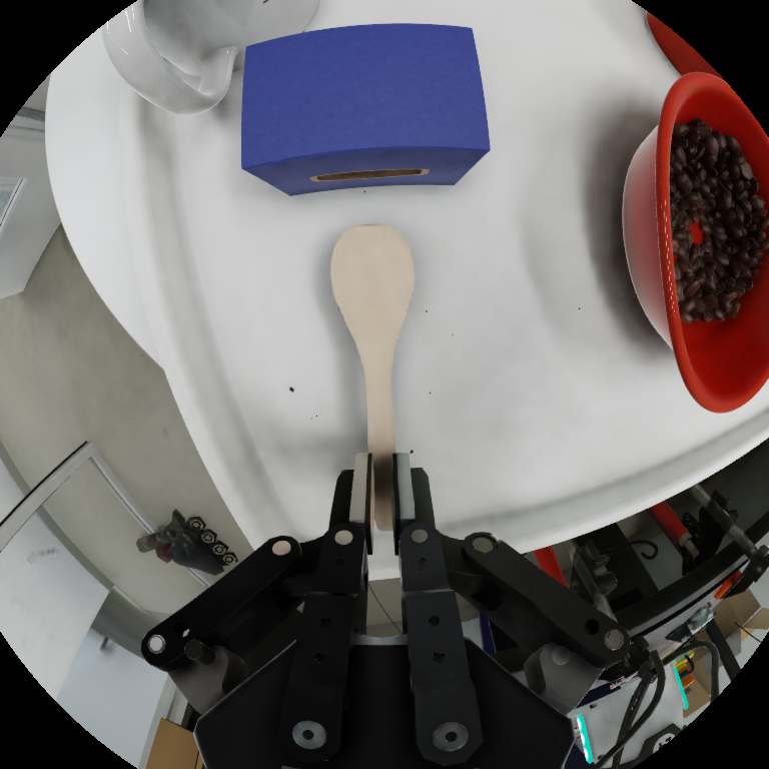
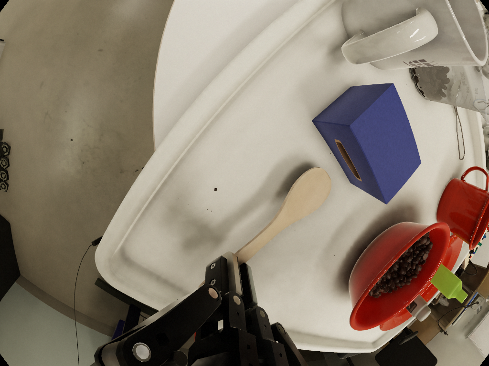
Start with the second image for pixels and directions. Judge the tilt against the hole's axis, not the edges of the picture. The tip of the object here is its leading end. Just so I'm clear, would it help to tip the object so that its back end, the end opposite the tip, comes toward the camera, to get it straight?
No

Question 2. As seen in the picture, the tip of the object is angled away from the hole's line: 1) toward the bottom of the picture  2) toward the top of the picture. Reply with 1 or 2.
2

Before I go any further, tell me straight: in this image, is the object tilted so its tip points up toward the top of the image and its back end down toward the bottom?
Yes

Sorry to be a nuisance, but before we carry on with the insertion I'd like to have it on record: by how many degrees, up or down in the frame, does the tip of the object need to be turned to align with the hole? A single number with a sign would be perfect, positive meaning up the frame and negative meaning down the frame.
-4°

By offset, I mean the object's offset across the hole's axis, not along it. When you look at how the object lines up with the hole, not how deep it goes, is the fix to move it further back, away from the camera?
No

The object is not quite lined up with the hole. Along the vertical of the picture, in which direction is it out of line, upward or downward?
Upward

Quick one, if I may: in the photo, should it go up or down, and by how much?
Down, 3.4 mm

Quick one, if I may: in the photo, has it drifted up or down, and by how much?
Up, 3.4 mm
